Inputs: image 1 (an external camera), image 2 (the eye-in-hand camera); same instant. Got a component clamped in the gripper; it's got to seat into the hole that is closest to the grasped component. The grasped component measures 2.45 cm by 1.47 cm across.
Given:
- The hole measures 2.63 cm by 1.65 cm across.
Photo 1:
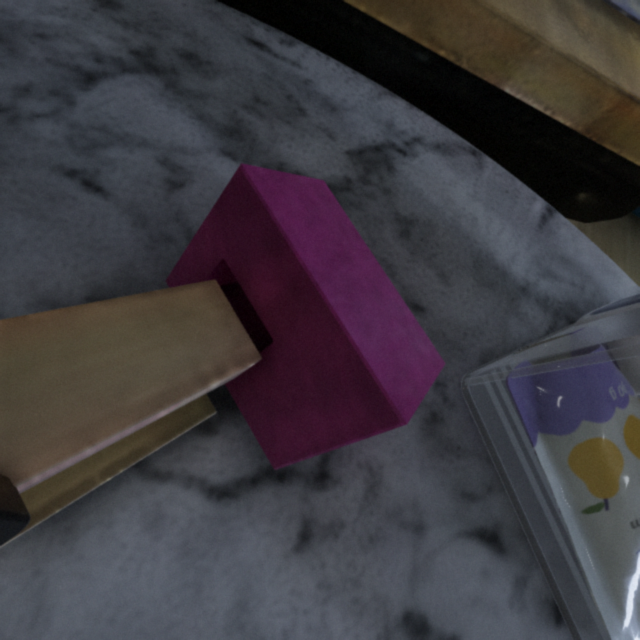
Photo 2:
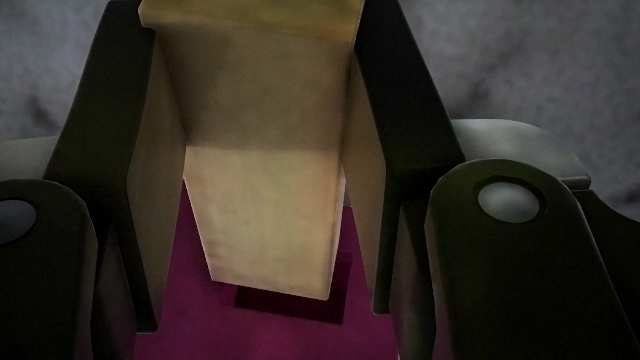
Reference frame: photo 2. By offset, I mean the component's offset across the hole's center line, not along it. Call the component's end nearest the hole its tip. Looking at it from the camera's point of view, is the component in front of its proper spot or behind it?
behind
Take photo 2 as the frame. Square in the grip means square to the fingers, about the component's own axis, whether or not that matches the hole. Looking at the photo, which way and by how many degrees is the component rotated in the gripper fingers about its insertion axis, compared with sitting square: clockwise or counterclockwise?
clockwise, 15°
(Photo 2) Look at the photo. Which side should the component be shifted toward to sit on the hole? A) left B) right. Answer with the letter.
B
